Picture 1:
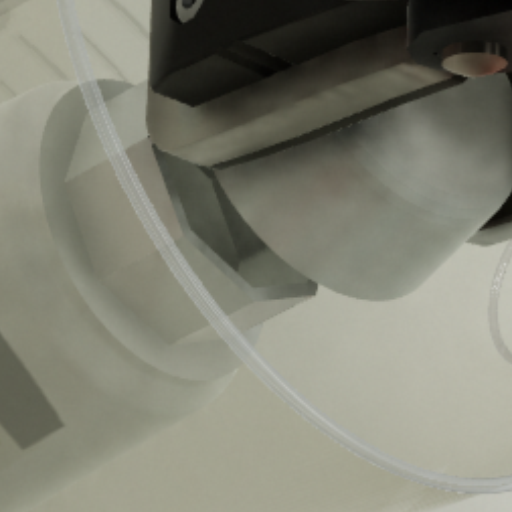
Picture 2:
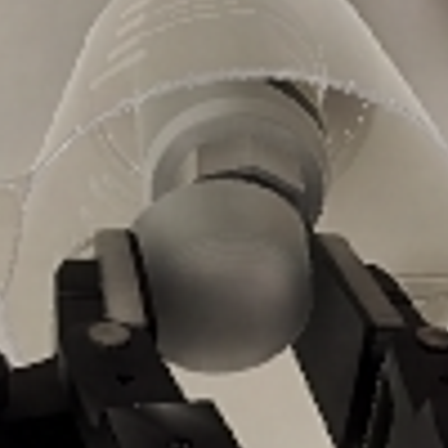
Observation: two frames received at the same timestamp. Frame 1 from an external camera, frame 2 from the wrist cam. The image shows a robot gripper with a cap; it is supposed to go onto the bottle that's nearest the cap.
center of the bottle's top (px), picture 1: (243, 181)
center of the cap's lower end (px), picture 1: (319, 155)
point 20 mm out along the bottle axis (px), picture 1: (398, 98)
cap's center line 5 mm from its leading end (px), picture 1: (353, 129)
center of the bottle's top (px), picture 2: (241, 231)
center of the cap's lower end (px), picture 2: (214, 256)
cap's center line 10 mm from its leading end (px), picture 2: (222, 296)
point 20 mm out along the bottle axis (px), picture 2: (247, 301)
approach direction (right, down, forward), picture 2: [0.15, -0.58, 0.80]
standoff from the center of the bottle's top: 6.2 mm
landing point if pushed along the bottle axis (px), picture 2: (213, 236)
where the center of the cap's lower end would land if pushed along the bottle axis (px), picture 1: (273, 179)
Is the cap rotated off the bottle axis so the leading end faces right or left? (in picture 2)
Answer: left
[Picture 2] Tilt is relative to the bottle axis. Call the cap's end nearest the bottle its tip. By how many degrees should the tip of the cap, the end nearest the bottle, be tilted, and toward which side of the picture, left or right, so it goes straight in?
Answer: 6° to the right
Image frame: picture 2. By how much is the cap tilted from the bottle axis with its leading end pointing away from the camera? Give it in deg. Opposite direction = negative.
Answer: -6
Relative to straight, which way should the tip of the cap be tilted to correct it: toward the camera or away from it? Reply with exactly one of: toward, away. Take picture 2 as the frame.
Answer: away
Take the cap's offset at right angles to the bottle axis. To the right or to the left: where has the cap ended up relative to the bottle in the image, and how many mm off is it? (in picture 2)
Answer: To the left, 4.9 mm
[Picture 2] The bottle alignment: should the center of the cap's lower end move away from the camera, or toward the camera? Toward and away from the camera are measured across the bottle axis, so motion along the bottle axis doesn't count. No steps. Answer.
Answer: toward
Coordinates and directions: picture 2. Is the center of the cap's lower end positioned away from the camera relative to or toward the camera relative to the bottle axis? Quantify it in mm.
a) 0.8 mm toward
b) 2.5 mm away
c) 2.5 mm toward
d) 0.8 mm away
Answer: d
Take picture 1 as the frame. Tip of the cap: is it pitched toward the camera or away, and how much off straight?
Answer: Away, 3°
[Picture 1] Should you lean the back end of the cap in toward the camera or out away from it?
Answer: away
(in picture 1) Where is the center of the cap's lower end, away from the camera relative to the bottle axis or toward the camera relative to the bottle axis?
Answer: away
